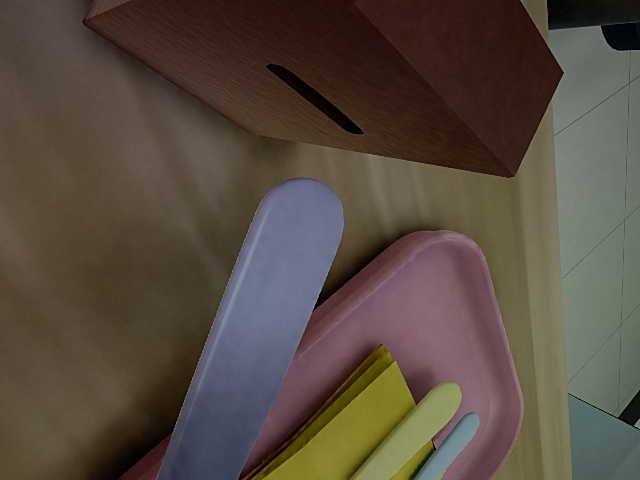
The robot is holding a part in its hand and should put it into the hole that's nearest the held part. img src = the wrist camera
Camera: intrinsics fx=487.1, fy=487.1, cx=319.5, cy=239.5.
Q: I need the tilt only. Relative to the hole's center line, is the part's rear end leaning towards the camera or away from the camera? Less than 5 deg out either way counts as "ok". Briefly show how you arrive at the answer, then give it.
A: Leading end at x=323, y=183
50 mm back along its center line: x=209, y=445
If it were straight, that would be at x=199, y=433
The difference has a component of 7.2 px towards the camera
At about 2.43 px/mm, that's 7.2 / 2.43 = 3.0 mm
Its rear end leans asin(3.0 / 50) = 3° that way, so its leading end points away from the camera
=> ok
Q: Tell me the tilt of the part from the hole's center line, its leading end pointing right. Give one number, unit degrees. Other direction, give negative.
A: -3
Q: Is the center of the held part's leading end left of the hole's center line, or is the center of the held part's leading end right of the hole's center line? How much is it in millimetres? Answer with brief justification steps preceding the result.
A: Leading end at x=323, y=183, hole at x=319, y=102
Gap along the axis ≈ 13.4 mm
Pushed straight in, it lands at x=355, y=119
Its miss has a component of 39.4 px right
Scale that way ≈ 5.44 px/mm
Offset = 39.4 / 5.44 = 7.2 mm
=> 7.2 mm right
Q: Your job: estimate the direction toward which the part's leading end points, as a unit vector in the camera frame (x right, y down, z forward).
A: [0.39, -0.91, 0.10]
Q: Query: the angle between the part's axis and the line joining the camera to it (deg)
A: 78
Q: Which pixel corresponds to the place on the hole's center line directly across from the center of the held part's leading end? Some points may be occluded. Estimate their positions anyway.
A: x=287, y=166
